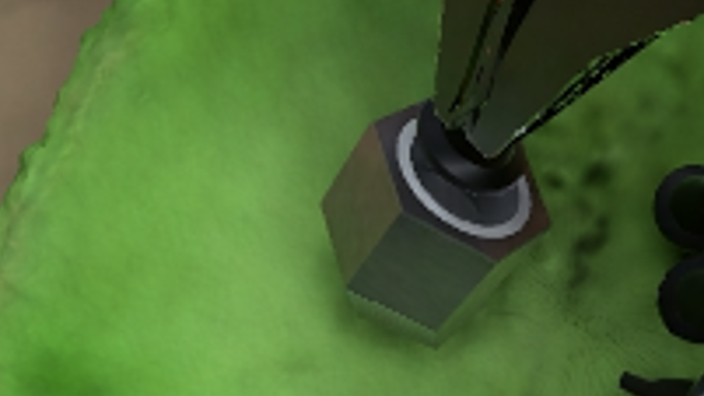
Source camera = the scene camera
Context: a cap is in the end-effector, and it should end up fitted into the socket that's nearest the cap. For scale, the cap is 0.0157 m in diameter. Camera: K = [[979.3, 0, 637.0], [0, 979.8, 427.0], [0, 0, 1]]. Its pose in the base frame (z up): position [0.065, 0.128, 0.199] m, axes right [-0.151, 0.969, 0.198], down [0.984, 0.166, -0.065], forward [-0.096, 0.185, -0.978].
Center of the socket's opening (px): (466, 175)
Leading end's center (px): (466, 151)
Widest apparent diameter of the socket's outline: 128 px
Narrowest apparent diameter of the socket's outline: 79 px
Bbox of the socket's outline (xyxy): [409, 124, 520, 227]
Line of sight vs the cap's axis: 47°
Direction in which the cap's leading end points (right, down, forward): [-0.55, 0.39, 0.74]
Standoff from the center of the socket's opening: 2.8 mm
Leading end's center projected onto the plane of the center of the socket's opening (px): (457, 164)
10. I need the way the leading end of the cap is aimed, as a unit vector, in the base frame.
[0.40, -0.33, -0.86]
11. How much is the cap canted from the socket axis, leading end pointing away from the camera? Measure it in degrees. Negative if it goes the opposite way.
5
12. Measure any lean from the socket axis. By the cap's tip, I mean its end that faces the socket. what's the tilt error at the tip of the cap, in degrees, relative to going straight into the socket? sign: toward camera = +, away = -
-5°
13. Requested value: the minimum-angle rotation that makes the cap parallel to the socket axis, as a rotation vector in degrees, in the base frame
[-3, -4, 0]
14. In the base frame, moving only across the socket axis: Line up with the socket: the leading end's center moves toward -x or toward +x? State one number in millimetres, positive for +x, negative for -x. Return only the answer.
1.2
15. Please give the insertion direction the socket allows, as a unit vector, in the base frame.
[0.45, -0.37, -0.81]
